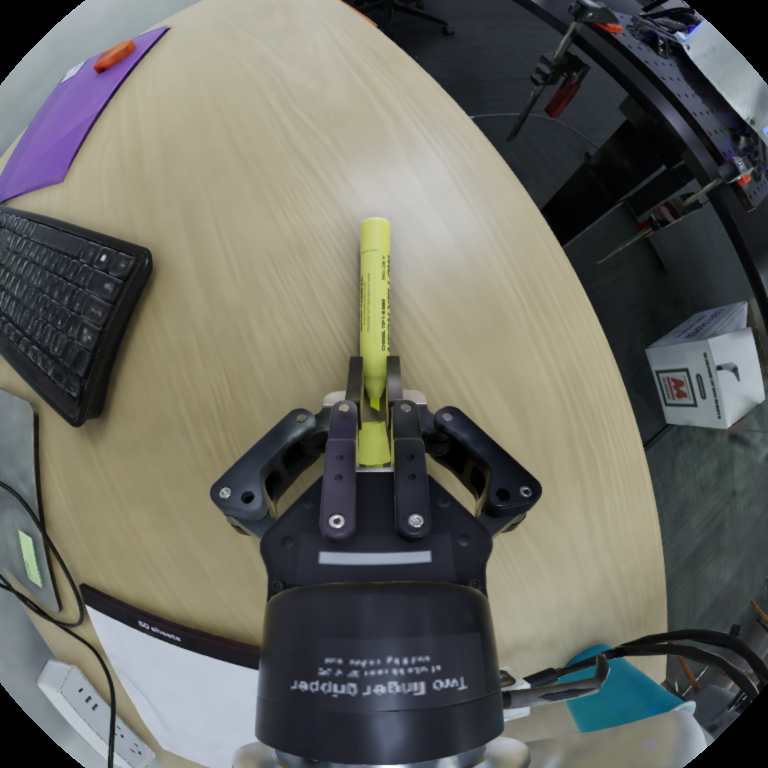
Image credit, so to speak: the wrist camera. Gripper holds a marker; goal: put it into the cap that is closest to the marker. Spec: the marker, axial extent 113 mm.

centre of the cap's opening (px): (372, 422)
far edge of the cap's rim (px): (372, 421)
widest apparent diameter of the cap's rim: 23 px
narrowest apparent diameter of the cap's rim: 2 px
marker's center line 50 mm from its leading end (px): (376, 322)
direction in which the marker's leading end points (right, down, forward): [0.00, 1.00, 0.04]
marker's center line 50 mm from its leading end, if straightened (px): (371, 324)
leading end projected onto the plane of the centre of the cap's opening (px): (377, 422)

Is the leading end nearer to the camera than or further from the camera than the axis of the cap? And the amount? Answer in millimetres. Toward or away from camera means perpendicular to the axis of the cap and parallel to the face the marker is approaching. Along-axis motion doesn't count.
Unclear from this view: probably between 17 mm nearer and 9 mm further. A closer look or another angle would help.

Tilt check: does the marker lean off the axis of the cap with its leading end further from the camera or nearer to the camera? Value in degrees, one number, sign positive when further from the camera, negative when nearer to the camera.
4

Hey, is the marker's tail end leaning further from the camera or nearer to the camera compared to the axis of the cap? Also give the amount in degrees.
nearer, 4°

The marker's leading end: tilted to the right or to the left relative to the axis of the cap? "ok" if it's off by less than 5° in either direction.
ok
